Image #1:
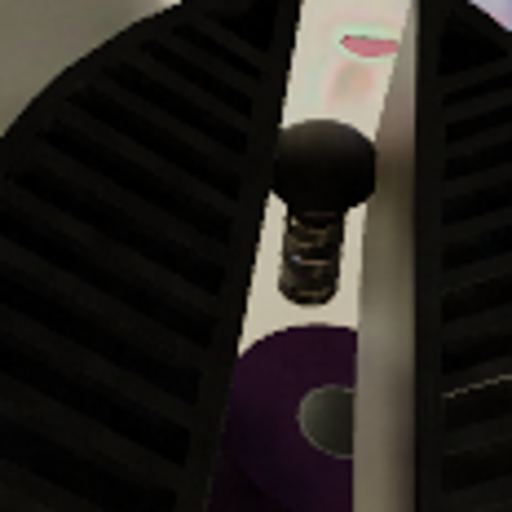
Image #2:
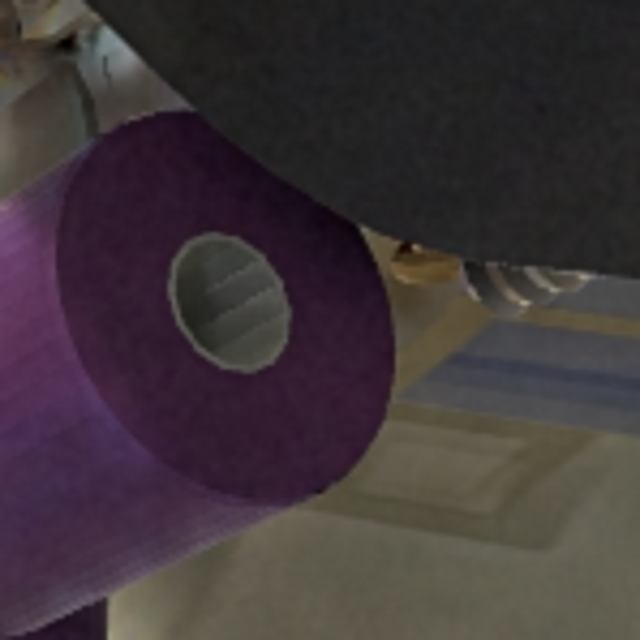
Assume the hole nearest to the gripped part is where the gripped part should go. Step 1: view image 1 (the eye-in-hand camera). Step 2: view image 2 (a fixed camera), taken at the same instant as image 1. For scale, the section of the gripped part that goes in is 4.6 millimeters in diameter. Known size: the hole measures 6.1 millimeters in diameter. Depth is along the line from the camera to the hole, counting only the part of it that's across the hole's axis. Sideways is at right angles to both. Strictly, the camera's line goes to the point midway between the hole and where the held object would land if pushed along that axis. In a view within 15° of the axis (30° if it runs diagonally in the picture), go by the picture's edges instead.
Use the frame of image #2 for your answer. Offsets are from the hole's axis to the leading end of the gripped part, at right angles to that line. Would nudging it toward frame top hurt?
No
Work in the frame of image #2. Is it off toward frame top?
No
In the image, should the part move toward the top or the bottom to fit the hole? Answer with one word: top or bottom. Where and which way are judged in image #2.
top
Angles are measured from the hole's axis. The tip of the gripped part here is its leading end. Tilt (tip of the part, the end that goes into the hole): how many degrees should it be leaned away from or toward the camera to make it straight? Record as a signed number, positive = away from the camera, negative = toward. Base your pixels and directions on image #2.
11°
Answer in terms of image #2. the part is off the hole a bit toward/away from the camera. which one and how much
away, 4.5 mm
